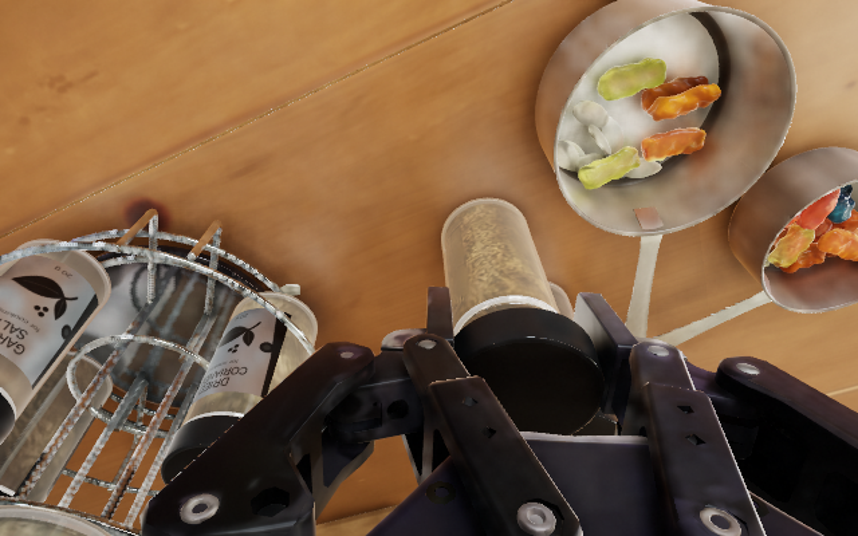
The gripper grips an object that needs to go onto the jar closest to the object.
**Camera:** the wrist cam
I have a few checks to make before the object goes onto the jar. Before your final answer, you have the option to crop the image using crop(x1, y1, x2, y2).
crop(290, 80, 710, 500)
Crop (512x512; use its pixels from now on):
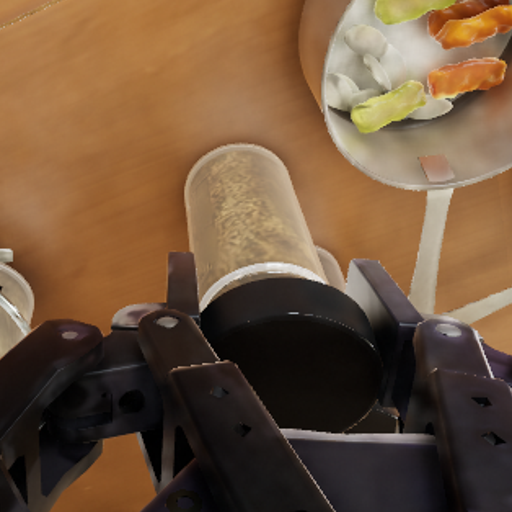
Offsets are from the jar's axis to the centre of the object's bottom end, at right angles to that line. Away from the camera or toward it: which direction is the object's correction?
Away from the camera.
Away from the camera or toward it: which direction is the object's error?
Toward the camera.
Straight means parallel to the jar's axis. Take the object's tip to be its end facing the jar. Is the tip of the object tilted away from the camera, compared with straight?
Yes
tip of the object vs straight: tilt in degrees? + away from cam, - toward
+2°
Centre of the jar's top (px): (266, 321)
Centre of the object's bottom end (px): (278, 347)
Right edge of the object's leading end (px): (372, 333)
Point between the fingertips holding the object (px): (268, 286)
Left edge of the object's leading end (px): (190, 361)
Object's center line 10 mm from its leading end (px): (283, 379)
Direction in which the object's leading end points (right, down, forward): [0.04, -0.56, 0.82]
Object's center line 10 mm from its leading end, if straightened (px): (286, 379)
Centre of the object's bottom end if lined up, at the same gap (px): (285, 406)
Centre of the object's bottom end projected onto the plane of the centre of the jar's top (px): (259, 265)
